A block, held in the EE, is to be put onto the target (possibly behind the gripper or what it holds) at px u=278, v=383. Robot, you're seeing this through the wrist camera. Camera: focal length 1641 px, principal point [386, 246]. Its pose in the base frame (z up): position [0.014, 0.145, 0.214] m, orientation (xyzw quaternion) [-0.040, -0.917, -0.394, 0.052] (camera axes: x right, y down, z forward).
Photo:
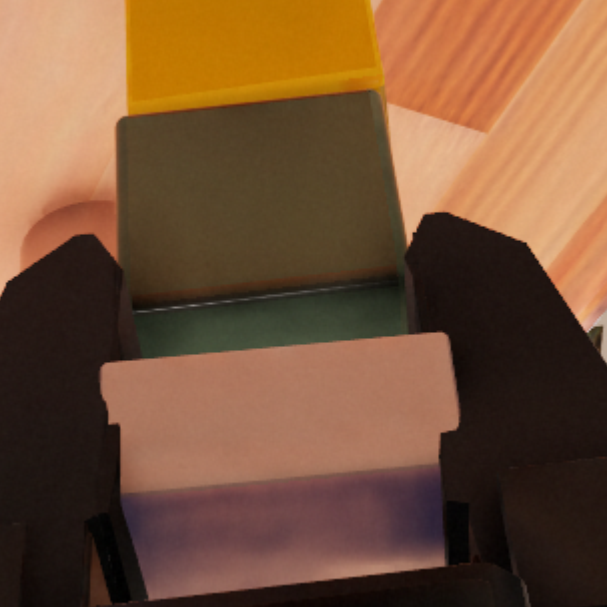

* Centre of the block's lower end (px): [285, 445]
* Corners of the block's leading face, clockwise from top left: [97, 356], [447, 324], [446, 522], [142, 551]
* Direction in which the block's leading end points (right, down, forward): [-0.10, -0.71, 0.69]
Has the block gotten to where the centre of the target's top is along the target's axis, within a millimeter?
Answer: No
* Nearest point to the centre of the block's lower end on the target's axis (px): [294, 533]
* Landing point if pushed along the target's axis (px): [269, 294]
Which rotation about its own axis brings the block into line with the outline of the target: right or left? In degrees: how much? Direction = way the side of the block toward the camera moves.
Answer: Left, 1°
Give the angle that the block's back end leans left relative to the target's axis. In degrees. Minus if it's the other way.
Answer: 1
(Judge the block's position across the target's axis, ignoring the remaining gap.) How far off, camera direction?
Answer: 14 mm too close to the camera.
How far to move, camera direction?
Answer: 14 mm away from the camera.
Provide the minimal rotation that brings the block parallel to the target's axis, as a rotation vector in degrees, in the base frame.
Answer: [-1, -1, 0]
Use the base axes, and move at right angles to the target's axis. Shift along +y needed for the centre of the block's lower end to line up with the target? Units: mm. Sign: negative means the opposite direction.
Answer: 14
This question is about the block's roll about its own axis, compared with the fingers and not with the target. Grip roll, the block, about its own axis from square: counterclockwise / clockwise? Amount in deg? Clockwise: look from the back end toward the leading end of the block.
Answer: Clockwise, 1°
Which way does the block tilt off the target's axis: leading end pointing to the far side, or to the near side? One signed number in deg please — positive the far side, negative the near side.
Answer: 1
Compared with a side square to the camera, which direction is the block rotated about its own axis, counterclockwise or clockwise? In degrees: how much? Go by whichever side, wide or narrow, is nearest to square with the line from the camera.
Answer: Counterclockwise, 1°
